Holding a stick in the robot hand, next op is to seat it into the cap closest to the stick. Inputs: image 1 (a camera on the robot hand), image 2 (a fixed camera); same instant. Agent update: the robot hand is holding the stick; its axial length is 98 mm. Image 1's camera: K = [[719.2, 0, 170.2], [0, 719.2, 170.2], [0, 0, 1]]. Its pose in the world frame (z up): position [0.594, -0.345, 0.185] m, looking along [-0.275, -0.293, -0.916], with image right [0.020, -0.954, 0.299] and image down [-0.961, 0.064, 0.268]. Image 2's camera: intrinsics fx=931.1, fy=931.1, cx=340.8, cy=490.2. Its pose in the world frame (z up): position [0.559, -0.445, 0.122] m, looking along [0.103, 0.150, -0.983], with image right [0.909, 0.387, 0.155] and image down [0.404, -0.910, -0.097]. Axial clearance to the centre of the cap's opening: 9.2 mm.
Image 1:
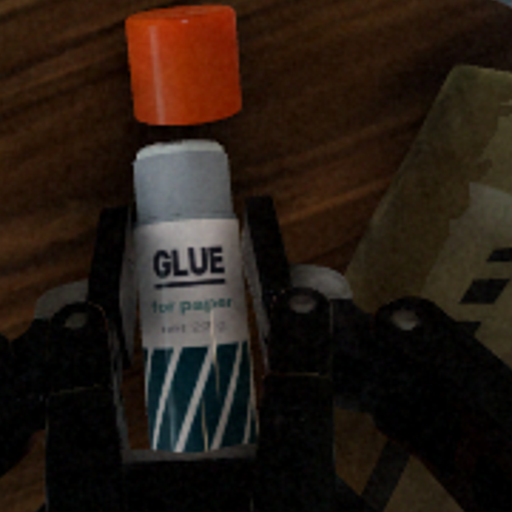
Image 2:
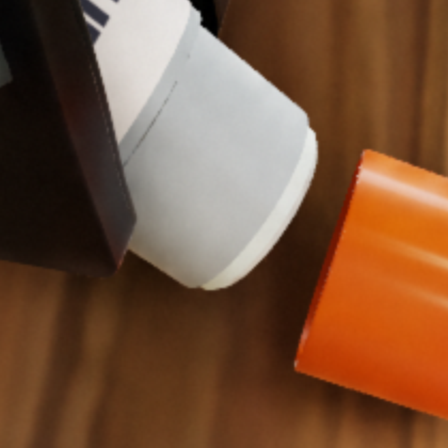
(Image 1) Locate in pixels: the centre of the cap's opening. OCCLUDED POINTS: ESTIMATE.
[188, 111]
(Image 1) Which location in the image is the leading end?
[179, 147]
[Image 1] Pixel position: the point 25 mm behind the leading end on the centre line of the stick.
[187, 244]
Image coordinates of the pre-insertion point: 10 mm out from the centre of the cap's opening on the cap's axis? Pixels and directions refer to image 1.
[191, 149]
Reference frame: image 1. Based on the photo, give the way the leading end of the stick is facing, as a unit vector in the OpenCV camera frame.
[-0.08, -0.99, 0.15]
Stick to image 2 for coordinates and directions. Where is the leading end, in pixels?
[262, 214]
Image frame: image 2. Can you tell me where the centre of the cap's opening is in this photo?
[327, 262]
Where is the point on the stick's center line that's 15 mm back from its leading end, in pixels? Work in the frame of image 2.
[156, 136]
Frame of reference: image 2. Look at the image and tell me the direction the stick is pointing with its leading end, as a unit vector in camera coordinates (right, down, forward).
[0.75, 0.43, 0.51]
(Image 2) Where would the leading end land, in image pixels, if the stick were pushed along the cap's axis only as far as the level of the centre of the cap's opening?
[334, 239]
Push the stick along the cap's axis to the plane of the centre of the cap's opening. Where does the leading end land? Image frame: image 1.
[176, 113]
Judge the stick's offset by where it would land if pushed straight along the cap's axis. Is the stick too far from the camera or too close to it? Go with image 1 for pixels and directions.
Too close to the camera, by 0.6 mm.
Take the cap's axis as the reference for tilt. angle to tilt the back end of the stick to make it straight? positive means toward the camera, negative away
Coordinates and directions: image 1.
-26.4°
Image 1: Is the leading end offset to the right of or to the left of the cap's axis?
Left
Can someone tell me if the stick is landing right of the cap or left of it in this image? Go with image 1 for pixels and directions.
It's landing left of it.
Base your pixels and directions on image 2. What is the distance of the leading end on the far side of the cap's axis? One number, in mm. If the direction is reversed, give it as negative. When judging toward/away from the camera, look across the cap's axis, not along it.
1.5
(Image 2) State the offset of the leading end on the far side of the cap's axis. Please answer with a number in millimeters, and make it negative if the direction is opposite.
1.5
